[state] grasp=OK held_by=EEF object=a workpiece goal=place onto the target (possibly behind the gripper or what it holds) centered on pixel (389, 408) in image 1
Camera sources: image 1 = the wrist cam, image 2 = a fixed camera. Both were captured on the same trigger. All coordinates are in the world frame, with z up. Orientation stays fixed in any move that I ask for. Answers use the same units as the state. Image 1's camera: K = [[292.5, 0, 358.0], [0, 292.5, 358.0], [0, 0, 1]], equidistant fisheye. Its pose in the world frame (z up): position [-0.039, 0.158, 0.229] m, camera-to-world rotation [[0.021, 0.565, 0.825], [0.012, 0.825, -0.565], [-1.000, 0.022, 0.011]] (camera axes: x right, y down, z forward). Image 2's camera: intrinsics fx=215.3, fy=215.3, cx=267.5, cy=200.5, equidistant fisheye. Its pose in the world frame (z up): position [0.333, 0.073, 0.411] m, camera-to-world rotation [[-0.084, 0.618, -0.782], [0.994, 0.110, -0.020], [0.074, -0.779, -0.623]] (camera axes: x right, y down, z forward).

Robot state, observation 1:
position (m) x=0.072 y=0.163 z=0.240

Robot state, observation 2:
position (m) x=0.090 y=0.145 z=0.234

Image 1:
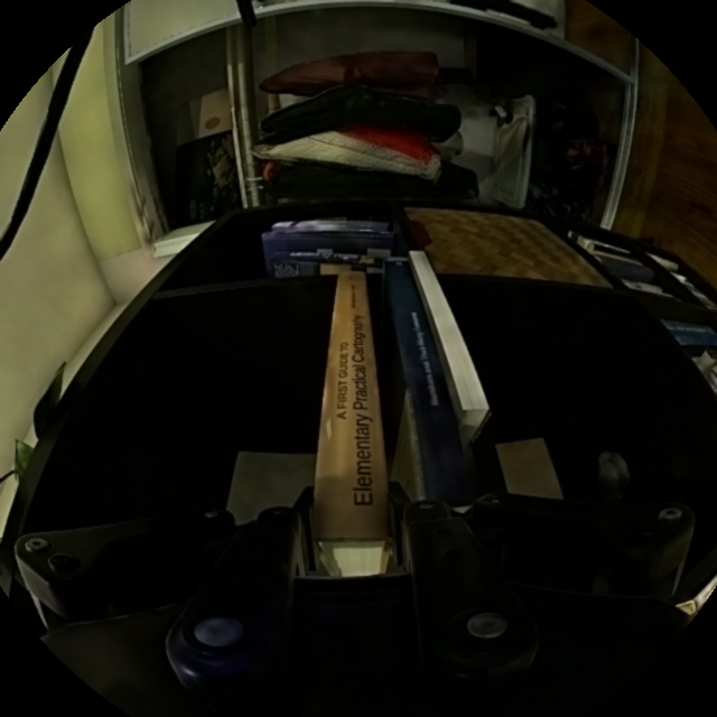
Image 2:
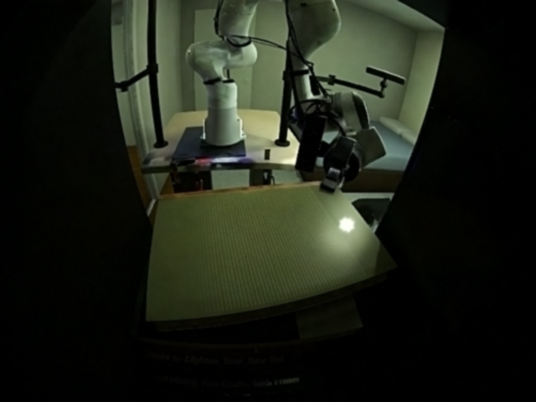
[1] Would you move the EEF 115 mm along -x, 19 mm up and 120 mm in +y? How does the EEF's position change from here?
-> x=-0.115 y=0.120 z=0.019
